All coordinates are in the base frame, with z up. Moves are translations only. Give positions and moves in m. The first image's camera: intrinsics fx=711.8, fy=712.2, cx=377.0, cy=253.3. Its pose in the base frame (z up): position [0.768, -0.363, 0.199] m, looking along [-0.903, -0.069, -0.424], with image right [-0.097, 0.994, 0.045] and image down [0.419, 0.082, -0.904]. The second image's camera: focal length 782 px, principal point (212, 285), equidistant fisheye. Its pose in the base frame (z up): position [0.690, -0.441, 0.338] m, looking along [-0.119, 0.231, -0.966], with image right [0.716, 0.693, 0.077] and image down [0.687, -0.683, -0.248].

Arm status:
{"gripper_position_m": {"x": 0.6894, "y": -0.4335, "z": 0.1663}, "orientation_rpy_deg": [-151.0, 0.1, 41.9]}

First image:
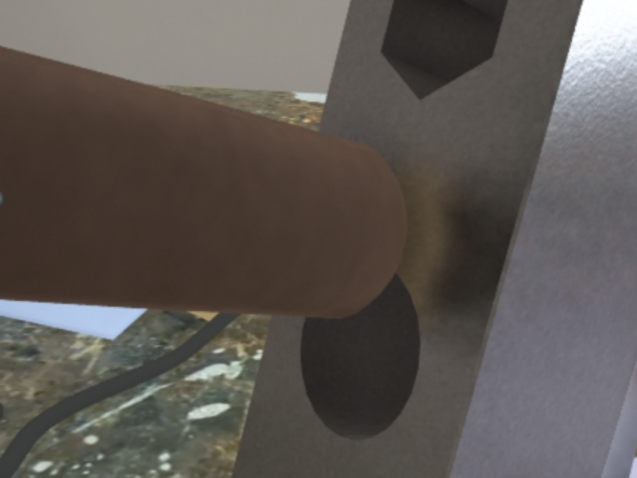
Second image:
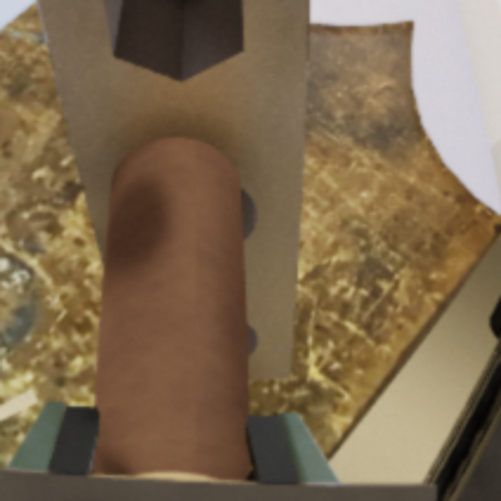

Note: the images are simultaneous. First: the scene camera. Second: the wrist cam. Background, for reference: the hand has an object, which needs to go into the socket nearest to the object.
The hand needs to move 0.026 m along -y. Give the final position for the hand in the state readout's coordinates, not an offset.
{"x": 0.6894, "y": -0.4595, "z": 0.1663}
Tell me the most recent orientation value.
[-151.0, 0.1, 41.9]
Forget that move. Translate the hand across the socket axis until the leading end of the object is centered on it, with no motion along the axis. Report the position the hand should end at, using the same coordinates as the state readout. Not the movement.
{"x": 0.6998, "y": -0.4351, "z": 0.1457}
